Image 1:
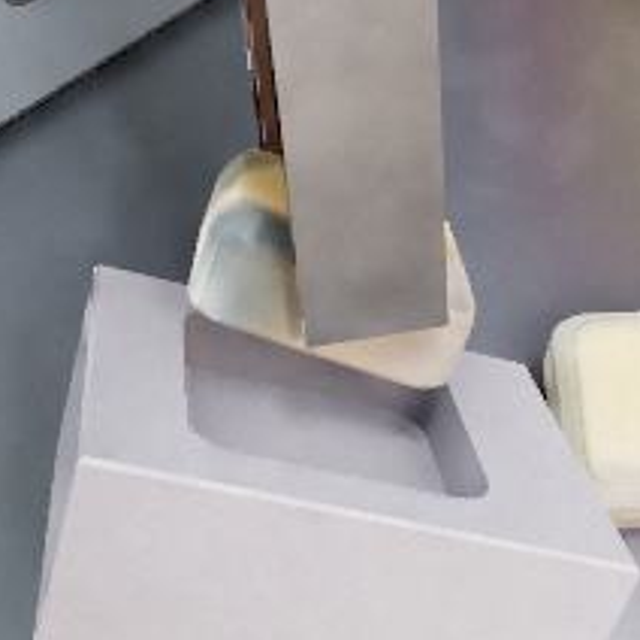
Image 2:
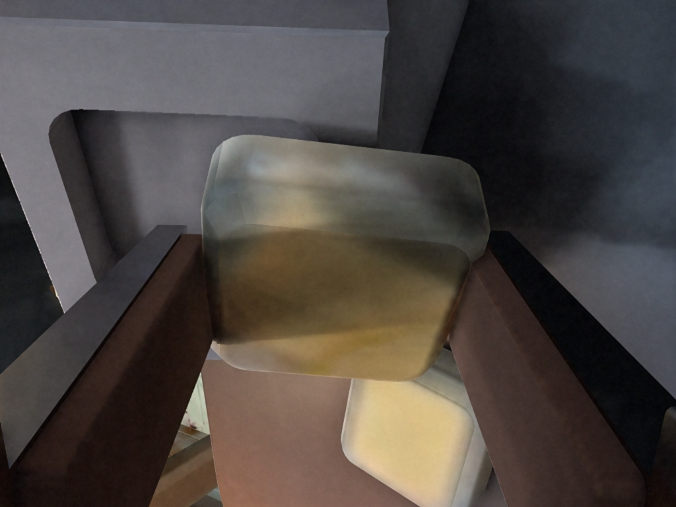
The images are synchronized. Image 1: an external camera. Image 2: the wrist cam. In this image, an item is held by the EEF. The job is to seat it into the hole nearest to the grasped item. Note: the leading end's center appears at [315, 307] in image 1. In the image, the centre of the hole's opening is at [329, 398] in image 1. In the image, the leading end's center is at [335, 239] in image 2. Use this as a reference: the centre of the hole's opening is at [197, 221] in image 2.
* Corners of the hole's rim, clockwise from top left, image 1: [180, 304], [438, 364], [500, 506], [188, 442]
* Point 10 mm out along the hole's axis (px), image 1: [355, 321]
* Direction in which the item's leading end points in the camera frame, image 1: [-0.33, 0.80, 0.50]
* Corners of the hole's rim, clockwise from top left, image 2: [38, 107], [322, 117], [320, 309], [102, 301]
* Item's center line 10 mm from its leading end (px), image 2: [334, 294]
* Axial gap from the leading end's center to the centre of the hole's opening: 3 mm
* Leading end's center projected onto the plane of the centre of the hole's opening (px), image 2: [336, 225]
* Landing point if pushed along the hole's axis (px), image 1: [308, 327]

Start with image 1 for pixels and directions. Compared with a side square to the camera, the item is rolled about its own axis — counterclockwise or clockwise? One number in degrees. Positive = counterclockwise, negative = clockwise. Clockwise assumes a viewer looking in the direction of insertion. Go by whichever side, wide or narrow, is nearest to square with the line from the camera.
8.7

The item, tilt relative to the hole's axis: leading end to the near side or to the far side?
Near side

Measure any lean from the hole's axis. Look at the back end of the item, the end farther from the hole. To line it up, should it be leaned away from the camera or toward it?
Toward it

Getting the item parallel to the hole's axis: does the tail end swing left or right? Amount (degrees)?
Left, 3.2°

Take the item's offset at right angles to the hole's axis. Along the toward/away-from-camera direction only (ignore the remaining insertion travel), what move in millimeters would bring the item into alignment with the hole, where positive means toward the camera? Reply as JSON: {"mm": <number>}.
{"mm": 19}

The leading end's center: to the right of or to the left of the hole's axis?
Left

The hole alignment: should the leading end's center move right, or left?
Right

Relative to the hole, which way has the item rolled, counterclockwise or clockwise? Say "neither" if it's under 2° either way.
Clockwise
